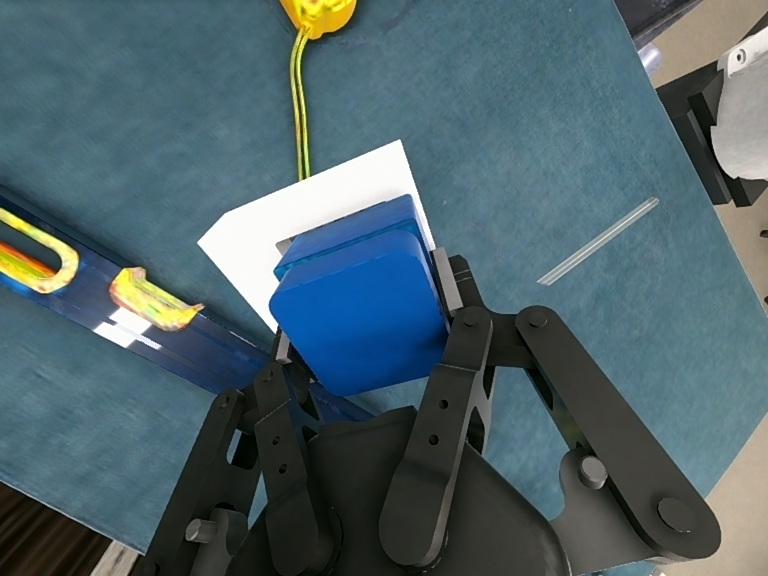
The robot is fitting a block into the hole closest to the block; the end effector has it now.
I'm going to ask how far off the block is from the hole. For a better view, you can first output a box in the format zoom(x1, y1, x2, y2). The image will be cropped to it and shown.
zoom(180, 20, 570, 410)
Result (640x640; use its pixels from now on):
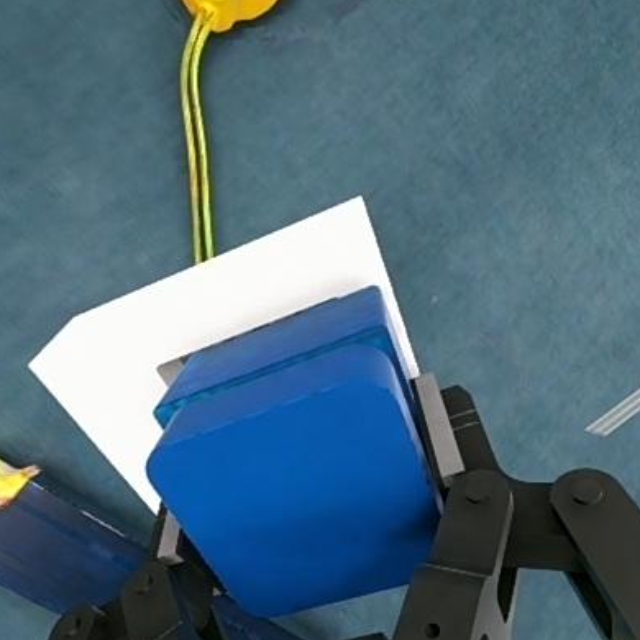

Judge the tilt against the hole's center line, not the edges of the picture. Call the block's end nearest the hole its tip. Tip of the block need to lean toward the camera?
Yes

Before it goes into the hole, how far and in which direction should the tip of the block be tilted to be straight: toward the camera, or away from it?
5° toward the camera

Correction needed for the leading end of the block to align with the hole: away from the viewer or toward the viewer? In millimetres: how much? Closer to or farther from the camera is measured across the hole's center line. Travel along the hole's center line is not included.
Away, 6 mm

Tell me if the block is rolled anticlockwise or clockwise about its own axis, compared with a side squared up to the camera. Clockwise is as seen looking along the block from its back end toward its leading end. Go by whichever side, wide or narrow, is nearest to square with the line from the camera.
Anticlockwise

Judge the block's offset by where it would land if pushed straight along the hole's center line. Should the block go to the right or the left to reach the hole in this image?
The left

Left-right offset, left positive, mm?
-11 mm

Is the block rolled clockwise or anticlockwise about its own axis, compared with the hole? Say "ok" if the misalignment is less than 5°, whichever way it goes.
ok

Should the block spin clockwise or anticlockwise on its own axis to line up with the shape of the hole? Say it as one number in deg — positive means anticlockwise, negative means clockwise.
-1

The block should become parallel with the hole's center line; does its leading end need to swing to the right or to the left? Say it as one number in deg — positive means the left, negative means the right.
3
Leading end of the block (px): (319, 408)
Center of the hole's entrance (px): (286, 412)
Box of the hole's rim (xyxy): [153, 295, 402, 501]
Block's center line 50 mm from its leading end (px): (307, 507)
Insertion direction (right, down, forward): [-0.02, -0.60, 0.80]
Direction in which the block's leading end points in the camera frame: [0.03, -0.53, 0.85]
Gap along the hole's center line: 5 mm
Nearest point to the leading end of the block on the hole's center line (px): (285, 421)
